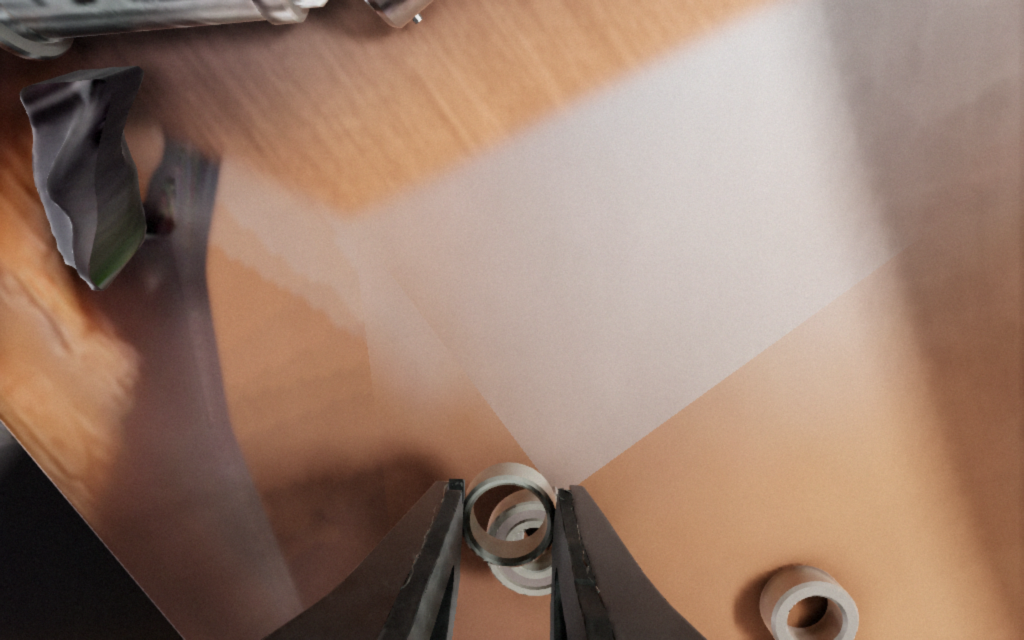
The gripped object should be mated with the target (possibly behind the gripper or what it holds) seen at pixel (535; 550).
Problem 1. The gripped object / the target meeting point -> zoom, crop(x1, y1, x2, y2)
crop(380, 270, 750, 640)
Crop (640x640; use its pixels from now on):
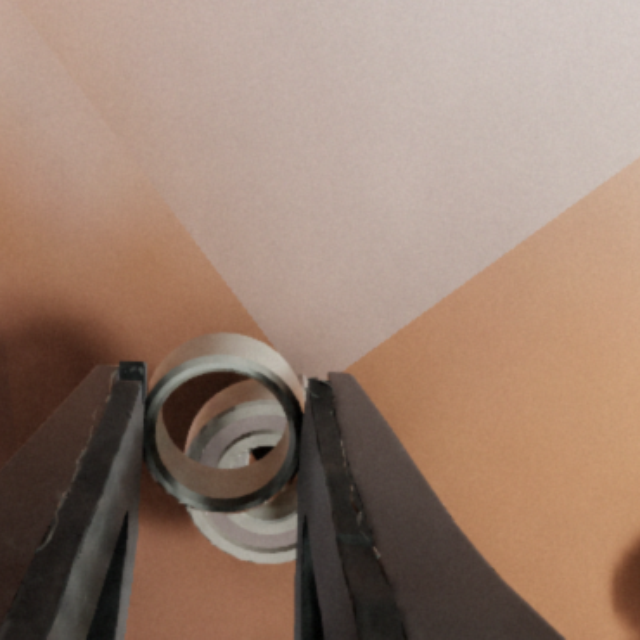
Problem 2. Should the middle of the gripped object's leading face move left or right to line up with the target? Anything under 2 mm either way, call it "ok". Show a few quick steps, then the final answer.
Leading end at (224, 406), target at (268, 485)
Gap along the axis ≈ 9.3 mm
Pushed straight on, it lands at (227, 370)
Its miss has a component of 41.4 px left
Scale that way ≈ 8.18 px/mm
Offset = 41.4 / 8.18 = 5.1 mm
=> right
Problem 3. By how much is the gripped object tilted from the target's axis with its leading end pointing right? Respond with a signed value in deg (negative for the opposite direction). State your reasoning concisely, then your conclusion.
Leading end at (224, 406)
10 mm back along its center line: (220, 453)
If it were straight, that would be at (222, 453)
The difference has a component of 1.8 px left
At about 9.99 px/mm, that's 1.8 / 9.99 = 0.2 mm
Its rear end leans asin(0.2 / 10) = 1° that way, so its leading end points right
=> 1
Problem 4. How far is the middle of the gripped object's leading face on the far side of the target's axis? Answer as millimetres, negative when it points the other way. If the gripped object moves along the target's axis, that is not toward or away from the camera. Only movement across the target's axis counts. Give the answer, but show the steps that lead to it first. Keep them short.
Leading end at (224, 406), target at (268, 485)
Gap along the axis ≈ 9.3 mm
Pushed straight on, it lands at (227, 370)
Its miss has a component of 114.7 px closer to the camera
Scale that way ≈ 7.75 px/mm
Offset = 114.7 / 7.75 = 14.8 mm
=> -14.8
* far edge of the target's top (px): (267, 567)
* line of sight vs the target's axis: 31°
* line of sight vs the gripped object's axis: 26°
